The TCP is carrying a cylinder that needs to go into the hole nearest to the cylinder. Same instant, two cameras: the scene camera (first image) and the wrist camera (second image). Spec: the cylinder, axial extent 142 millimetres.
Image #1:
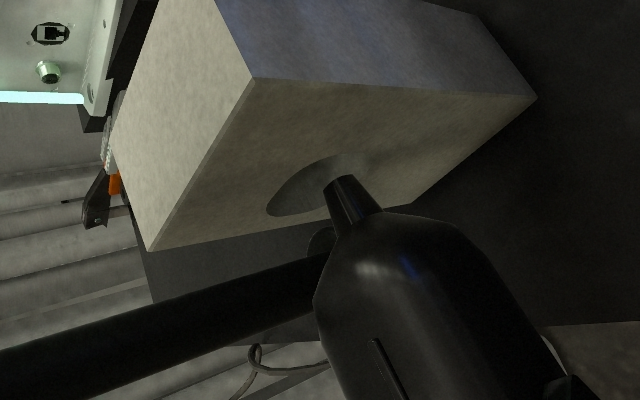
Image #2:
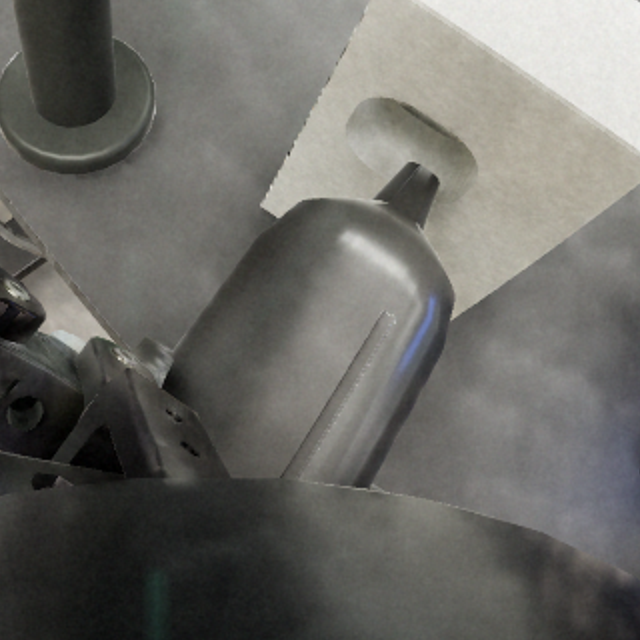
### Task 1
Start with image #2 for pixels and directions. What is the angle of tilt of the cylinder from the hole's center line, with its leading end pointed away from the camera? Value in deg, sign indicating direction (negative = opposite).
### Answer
-1
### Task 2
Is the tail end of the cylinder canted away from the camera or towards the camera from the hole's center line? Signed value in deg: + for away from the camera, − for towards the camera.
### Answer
1
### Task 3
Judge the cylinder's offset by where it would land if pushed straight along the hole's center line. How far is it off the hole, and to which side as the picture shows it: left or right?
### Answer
5 mm to the right
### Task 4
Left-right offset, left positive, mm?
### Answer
-5 mm
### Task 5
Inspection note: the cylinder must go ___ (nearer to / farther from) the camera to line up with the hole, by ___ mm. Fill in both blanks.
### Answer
Nearer to, 2 mm
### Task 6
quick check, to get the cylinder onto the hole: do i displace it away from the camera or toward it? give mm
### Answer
toward the camera, 2 mm
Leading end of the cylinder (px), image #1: [338, 183]
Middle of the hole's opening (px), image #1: [320, 186]
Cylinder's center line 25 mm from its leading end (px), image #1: [380, 261]
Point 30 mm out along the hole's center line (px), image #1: [367, 279]
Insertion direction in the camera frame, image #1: [-0.43, -0.84, 0.34]
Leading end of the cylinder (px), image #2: [420, 176]
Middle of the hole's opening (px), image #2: [409, 152]
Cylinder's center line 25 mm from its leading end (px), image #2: [369, 260]
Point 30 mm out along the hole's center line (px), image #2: [347, 251]
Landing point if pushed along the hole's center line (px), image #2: [425, 168]
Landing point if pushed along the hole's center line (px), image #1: [334, 175]
